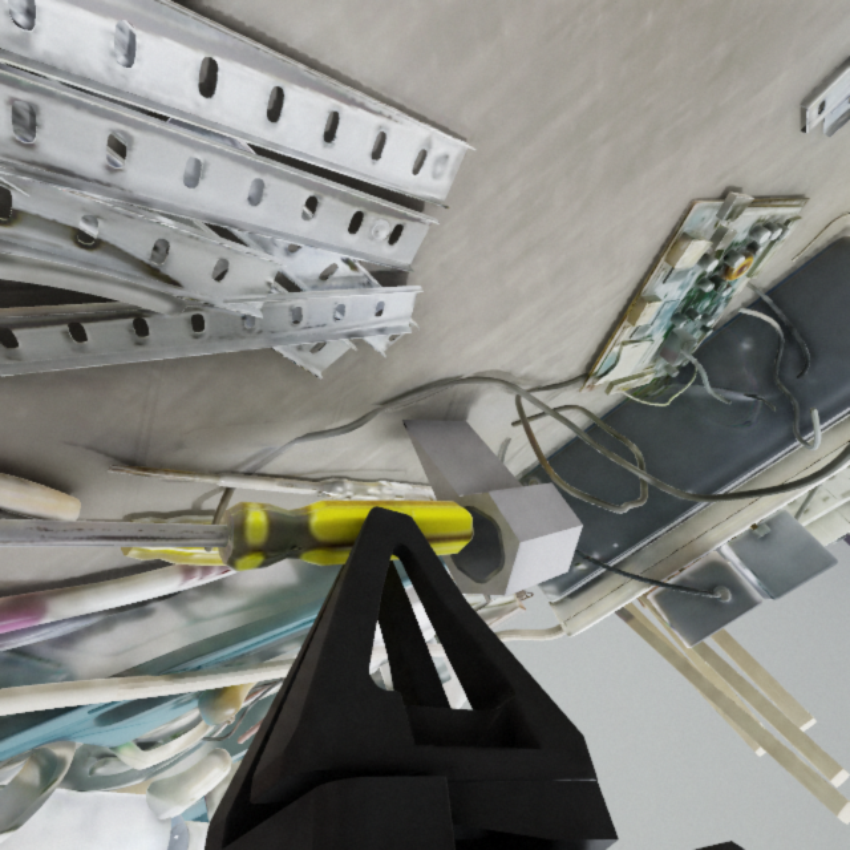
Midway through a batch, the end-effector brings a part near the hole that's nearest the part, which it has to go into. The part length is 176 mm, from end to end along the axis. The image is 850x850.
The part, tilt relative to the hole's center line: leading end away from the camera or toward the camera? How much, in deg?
toward, 4 degrees

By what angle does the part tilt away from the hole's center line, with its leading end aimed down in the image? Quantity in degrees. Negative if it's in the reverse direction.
8

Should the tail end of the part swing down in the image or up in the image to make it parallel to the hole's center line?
down

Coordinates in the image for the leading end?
(464, 527)

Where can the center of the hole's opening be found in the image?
(474, 544)

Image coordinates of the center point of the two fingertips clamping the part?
(379, 532)

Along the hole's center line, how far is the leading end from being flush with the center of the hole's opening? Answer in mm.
3.3 mm

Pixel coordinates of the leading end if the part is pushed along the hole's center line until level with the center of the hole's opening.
(469, 526)

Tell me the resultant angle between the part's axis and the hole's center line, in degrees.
9 degrees
